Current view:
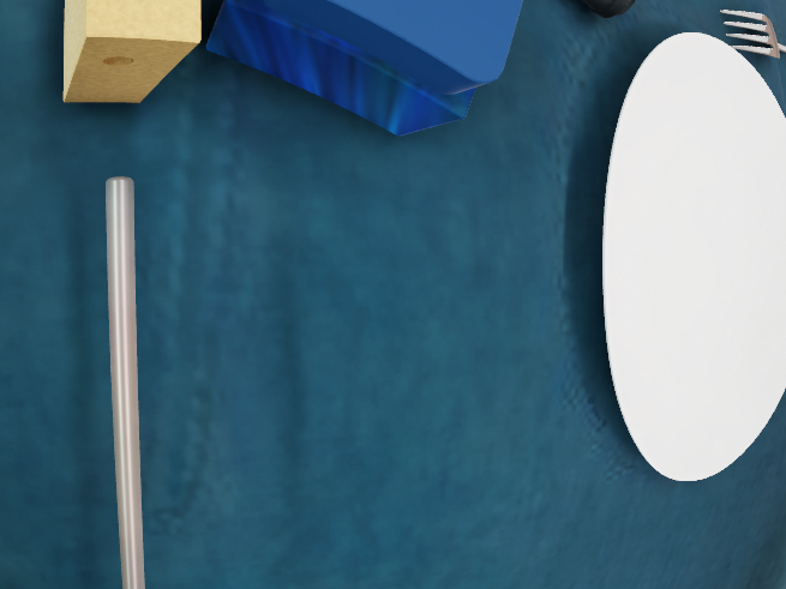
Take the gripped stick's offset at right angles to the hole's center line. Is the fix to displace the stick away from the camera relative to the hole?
Yes

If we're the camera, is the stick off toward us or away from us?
toward us

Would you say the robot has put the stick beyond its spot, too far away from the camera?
No

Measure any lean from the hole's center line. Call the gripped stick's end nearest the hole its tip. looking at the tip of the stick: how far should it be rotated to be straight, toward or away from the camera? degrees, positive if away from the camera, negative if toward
-6.5°

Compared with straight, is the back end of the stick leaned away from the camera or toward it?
Toward the camera

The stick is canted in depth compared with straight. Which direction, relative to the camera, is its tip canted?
Away from the camera
